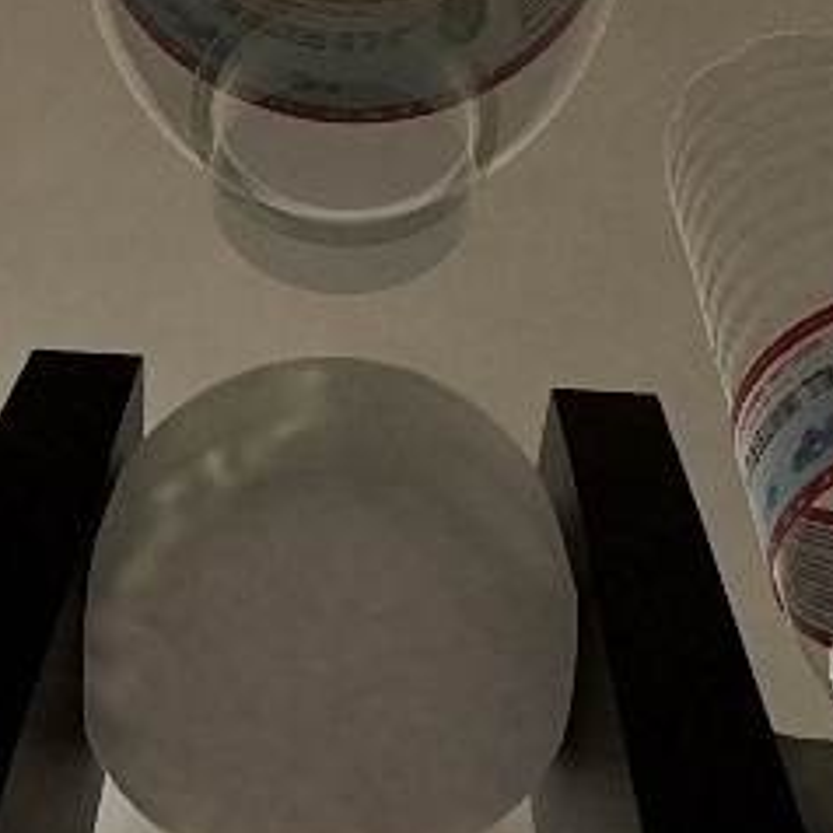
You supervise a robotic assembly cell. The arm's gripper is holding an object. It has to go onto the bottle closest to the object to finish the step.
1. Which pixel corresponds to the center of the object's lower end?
[329, 575]
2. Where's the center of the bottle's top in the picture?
[342, 193]
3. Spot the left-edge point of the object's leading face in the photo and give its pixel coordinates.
[96, 566]
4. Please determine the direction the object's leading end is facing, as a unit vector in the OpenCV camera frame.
[-0.02, -0.23, 0.97]
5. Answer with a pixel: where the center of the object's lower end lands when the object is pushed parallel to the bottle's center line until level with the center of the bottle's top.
[346, 198]
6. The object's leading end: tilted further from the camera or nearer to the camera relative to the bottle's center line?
Further
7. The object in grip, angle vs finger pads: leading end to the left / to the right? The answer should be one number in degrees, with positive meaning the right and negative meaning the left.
0
